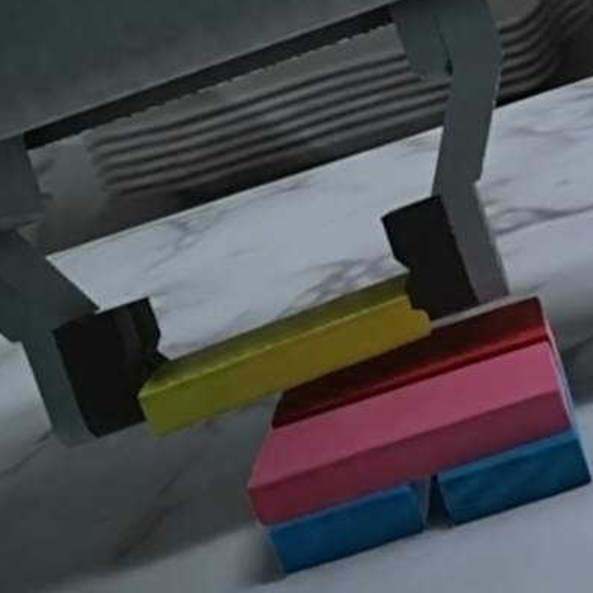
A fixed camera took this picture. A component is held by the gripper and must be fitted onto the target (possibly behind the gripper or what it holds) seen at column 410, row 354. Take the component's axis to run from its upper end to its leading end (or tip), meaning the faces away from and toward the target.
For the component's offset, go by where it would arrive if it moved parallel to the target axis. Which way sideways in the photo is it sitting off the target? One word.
left

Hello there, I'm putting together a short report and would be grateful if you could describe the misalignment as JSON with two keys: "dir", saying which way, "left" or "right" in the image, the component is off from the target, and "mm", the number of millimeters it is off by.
{"dir": "left", "mm": 17.0}

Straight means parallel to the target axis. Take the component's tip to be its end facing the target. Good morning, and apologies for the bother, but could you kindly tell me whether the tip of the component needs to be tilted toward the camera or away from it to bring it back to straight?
Away

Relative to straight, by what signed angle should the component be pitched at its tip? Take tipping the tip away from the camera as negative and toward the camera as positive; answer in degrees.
-4°
